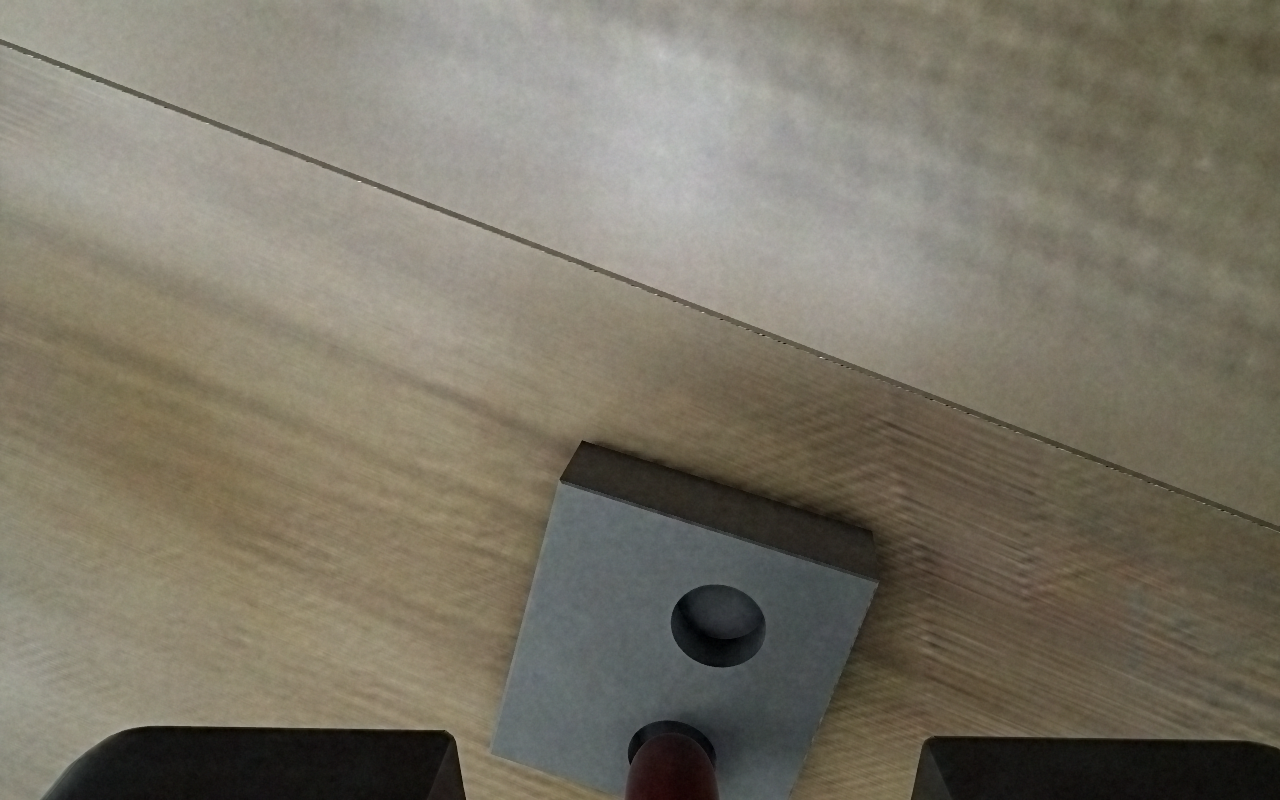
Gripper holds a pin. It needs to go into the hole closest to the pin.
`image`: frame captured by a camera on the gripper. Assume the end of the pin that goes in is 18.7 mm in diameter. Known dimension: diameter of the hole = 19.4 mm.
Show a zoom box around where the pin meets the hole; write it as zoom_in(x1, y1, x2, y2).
zoom_in(580, 650, 730, 800)
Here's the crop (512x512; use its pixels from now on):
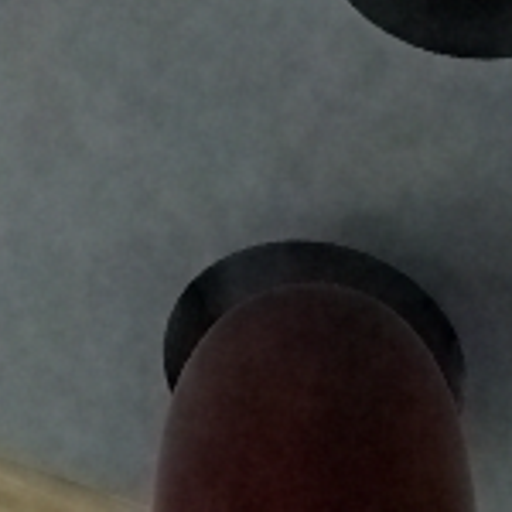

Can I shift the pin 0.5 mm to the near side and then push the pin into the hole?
Not yet. That move goes the wrong way. Tilt the pin's rear end 5 degrees left and 18 degrees to the far side, pivoting on its leading end. Shift the pin 0.5 mm to the far side. Then slide it straight in.
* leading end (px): (311, 407)
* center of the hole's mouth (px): (313, 368)
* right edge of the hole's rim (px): (464, 402)
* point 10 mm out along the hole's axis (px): (293, 480)
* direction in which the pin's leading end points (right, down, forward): [0.02, -0.05, 1.00]
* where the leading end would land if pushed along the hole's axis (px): (319, 363)
